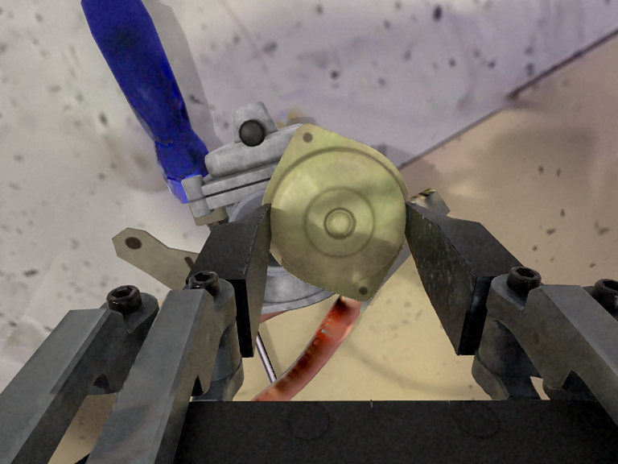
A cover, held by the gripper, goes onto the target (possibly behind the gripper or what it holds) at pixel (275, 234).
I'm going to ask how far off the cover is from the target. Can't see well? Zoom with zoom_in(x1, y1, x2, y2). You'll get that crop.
zoom_in(210, 10, 530, 330)
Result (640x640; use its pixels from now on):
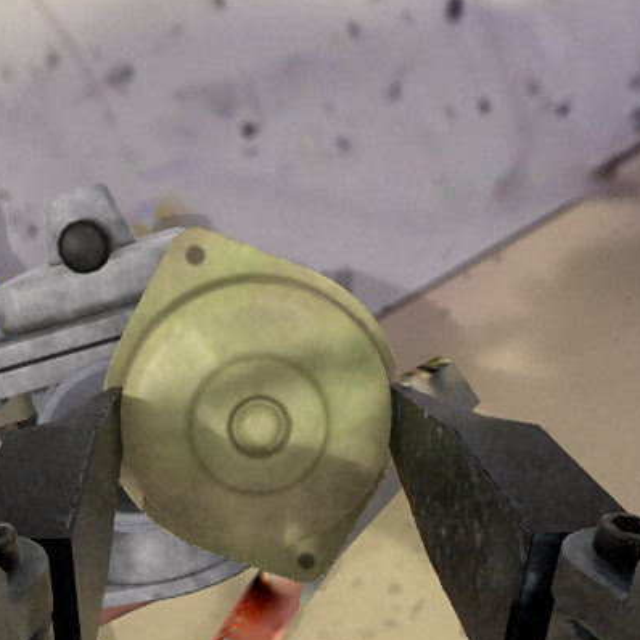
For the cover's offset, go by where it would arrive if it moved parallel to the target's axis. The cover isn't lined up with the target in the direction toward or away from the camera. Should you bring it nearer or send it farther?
Farther
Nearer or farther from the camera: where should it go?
farther
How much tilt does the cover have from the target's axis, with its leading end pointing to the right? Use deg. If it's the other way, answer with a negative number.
0
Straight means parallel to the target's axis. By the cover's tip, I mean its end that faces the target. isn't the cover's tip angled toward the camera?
no
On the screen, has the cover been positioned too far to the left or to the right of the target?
It has been positioned too far to the right.
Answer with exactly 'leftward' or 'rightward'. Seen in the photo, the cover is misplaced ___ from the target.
rightward
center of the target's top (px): [130, 449]
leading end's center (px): [252, 414]
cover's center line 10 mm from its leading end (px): [258, 425]
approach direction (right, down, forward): [-0.03, -0.31, 0.95]
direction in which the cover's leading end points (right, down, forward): [-0.02, -0.22, 0.98]
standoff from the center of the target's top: 6 mm
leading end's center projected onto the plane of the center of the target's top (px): [249, 405]
